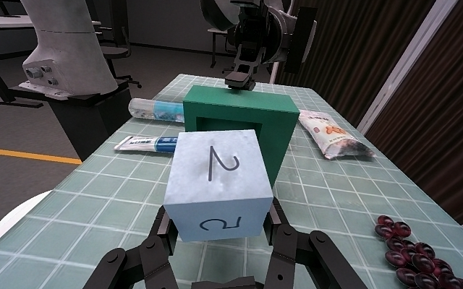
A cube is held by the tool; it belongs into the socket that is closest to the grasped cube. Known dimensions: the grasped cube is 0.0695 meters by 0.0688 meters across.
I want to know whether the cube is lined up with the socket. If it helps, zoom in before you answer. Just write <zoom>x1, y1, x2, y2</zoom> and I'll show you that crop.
<zoom>120, 70, 310, 260</zoom>
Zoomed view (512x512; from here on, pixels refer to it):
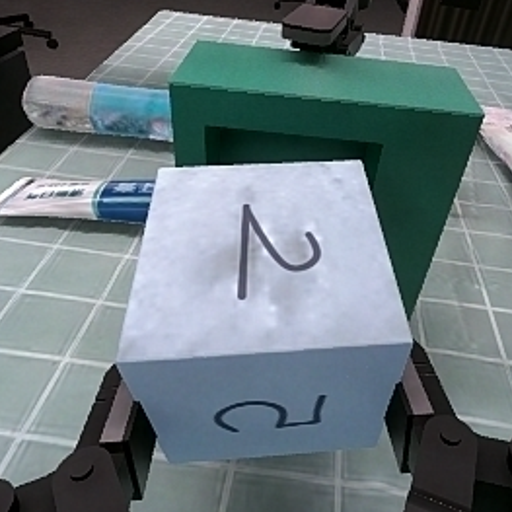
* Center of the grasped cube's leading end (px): [265, 231]
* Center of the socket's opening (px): [287, 205]
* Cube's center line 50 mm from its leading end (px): [269, 348]
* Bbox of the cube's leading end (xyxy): [157, 159, 361, 289]
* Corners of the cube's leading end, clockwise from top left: [157, 167], [361, 159], [345, 280], [188, 289]
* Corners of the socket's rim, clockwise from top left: [204, 125], [383, 143], [354, 269], [208, 255]
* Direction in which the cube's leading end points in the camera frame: [-0.08, -0.68, 0.73]
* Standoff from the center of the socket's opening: 23.1 mm
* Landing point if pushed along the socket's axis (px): [270, 197]
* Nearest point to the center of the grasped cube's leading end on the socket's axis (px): [283, 239]
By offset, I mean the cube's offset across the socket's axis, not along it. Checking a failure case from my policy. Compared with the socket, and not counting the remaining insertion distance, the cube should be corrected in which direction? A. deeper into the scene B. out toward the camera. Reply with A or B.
A
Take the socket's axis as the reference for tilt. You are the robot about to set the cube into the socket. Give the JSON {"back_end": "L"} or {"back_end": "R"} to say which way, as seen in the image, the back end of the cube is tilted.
{"back_end": "R"}
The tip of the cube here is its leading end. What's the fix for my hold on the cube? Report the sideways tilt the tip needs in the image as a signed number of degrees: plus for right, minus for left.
8°
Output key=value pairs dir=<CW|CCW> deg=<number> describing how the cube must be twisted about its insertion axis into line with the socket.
dir=CW deg=5
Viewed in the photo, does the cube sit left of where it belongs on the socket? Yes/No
Yes
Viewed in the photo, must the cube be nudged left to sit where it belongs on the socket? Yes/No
No
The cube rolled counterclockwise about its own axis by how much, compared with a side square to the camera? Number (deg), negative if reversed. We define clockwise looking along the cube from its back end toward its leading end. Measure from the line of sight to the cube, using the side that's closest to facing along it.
+1
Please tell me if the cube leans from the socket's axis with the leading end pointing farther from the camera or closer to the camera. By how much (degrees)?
Closer, 6°
